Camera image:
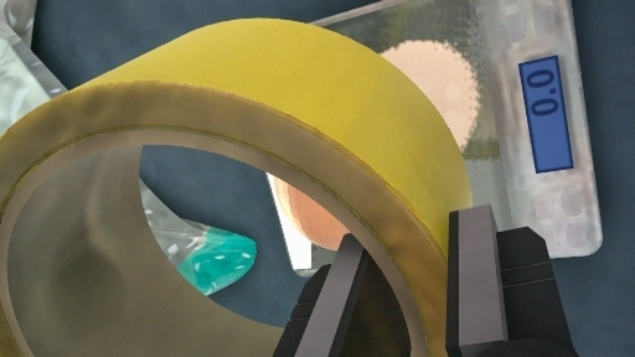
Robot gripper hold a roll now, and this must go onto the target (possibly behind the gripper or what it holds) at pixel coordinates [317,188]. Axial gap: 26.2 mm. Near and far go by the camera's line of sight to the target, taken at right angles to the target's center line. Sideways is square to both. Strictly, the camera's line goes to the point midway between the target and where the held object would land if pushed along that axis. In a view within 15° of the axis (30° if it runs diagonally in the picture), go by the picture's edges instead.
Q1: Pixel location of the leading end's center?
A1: (277, 210)
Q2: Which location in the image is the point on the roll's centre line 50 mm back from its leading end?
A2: (202, 334)
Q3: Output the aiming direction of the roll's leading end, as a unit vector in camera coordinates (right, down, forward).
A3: [0.23, -0.43, 0.87]
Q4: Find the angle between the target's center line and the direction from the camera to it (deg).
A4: 30°
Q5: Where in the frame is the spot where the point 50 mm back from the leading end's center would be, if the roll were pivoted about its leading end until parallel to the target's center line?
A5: (161, 303)
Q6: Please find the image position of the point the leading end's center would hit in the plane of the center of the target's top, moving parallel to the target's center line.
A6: (315, 179)
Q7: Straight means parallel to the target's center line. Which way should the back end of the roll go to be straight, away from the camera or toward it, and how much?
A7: Away from the camera, 2 degrees.
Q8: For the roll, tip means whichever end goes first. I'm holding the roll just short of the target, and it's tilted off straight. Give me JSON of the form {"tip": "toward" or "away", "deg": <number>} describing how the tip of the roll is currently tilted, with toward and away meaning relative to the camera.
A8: {"tip": "away", "deg": 2}
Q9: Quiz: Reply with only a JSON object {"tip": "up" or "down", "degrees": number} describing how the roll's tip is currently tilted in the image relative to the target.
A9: {"tip": "up", "degrees": 11}
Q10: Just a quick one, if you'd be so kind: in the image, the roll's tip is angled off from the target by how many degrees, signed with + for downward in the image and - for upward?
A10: -11°
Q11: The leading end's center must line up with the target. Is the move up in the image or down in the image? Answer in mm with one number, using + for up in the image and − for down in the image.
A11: -2.6
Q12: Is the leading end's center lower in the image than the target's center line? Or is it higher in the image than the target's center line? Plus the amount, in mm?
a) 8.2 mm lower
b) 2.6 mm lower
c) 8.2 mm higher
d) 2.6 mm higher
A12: d
